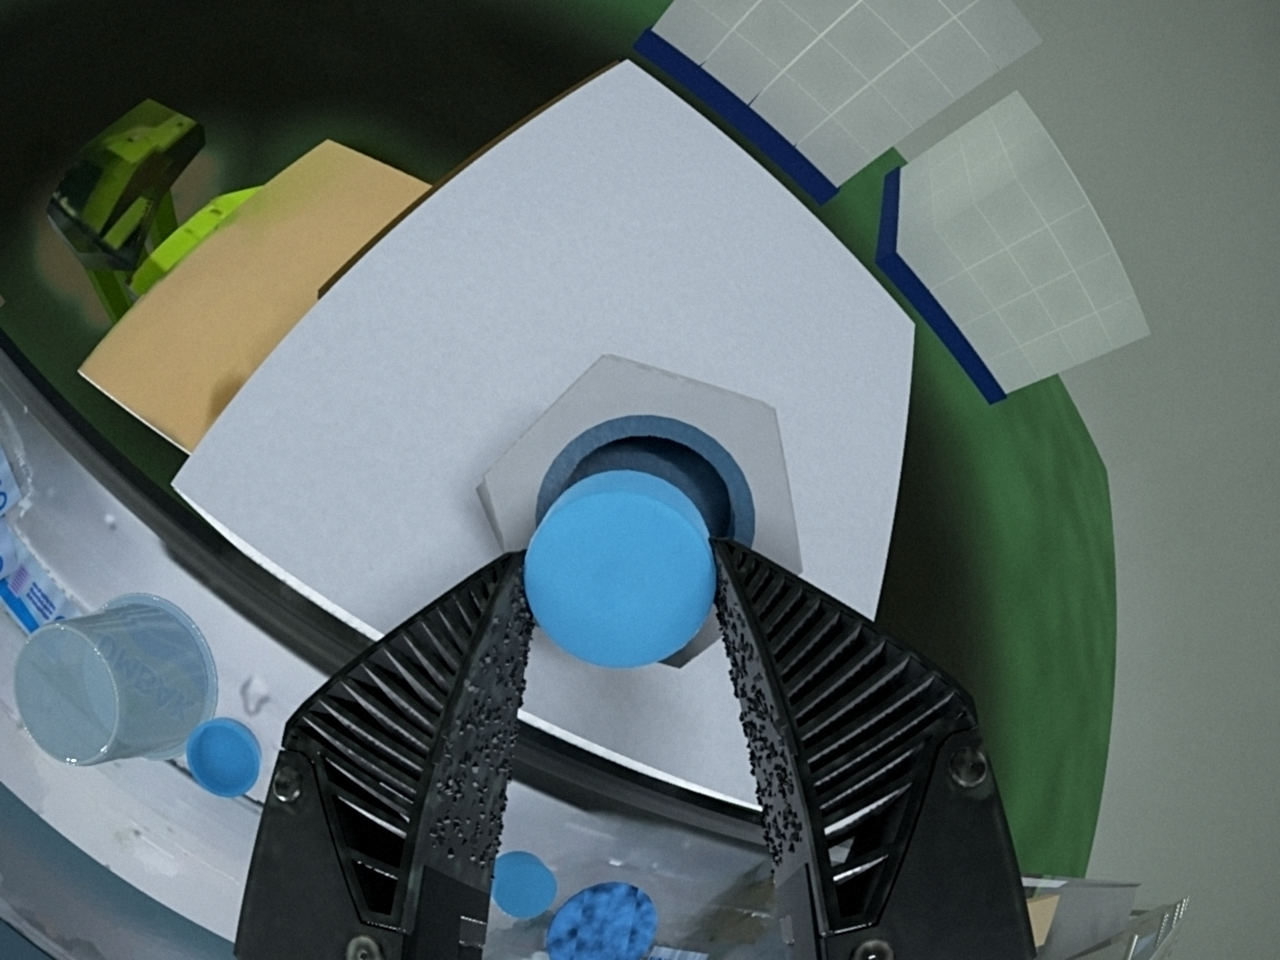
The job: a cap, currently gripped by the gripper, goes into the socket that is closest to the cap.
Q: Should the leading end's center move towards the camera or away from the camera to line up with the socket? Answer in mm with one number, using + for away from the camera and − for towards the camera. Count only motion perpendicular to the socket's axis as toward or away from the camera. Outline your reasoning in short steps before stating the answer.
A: Leading end at [623, 557], socket at [644, 526]
Gap along the axis ≈ 13.0 mm
Pushed straight in, it lands at [628, 535]
Its miss has a component of 11.9 px away from the camera
Scale that way ≈ 4.44 px/mm
Offset = 11.9 / 4.44 = 2.7 mm
Final answer: -2.7
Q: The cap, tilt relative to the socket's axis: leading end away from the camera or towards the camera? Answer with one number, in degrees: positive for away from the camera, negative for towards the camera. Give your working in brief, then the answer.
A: If it were straight, the cap would be seen about 22° from end-on
It's seen about 18° from end-on
Its tail end leans 22 - 18 = 4° towards the camera, so its leading end points away from the camera
Final answer: 4
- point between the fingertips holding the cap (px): [622, 553]
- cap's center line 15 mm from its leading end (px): [618, 584]
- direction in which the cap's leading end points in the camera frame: [0.03, -0.16, 0.99]
